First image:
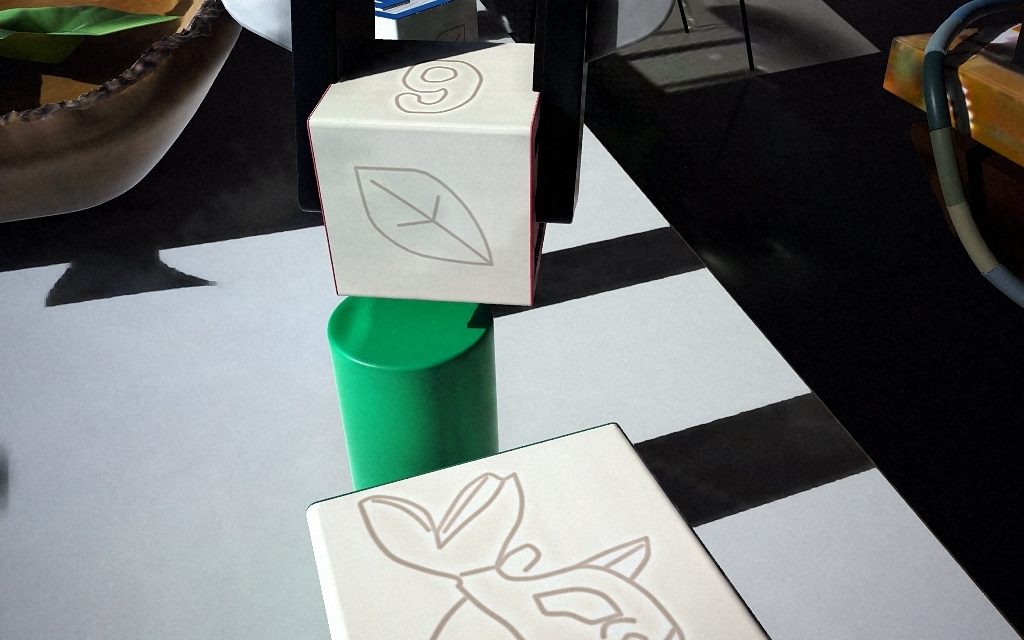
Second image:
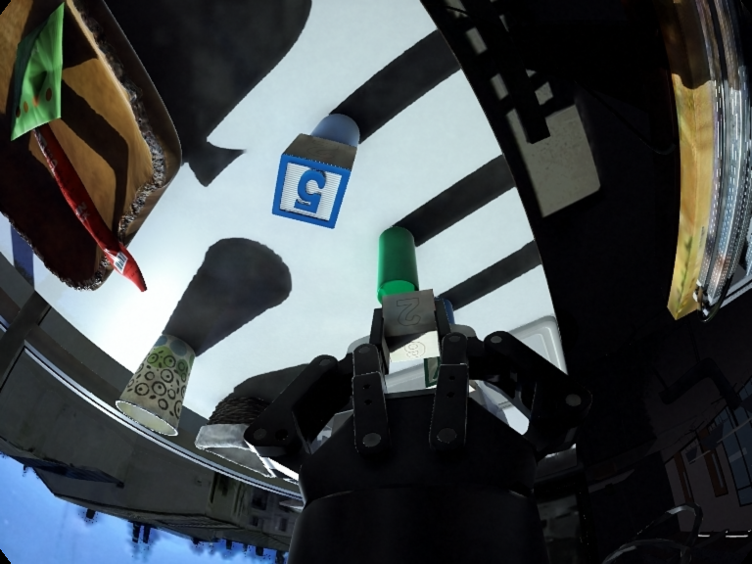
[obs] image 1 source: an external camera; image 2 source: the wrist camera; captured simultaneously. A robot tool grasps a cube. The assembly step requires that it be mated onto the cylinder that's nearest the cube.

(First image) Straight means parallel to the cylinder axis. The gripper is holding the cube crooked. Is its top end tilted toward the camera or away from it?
toward

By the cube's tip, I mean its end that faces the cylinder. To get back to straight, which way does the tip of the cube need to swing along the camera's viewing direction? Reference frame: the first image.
Toward the camera

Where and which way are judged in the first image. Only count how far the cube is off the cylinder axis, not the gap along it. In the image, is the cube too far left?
No

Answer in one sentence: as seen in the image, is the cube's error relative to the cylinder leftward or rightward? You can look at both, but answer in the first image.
Its error is rightward.

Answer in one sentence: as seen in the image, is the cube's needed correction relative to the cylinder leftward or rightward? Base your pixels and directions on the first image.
Its needed correction is leftward.
